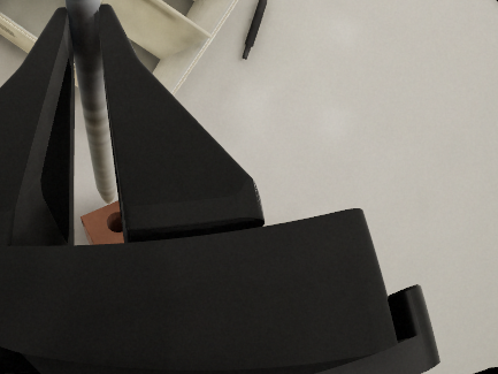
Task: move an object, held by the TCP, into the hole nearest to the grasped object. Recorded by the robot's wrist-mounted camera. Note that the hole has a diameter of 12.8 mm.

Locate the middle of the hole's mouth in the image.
[118, 222]

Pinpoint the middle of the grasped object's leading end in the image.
[108, 199]

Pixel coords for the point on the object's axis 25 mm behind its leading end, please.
[105, 176]

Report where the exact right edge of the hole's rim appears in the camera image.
[129, 220]

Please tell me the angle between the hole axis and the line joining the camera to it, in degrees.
22

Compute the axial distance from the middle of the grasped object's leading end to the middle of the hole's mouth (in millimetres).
36.5

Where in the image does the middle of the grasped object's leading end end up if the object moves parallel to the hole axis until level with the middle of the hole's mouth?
[112, 225]

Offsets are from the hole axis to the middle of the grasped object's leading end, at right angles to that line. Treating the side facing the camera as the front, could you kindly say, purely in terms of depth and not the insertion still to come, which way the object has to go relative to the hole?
Toward the back

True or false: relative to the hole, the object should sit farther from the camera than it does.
True

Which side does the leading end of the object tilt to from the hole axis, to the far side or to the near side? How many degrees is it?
0 degrees
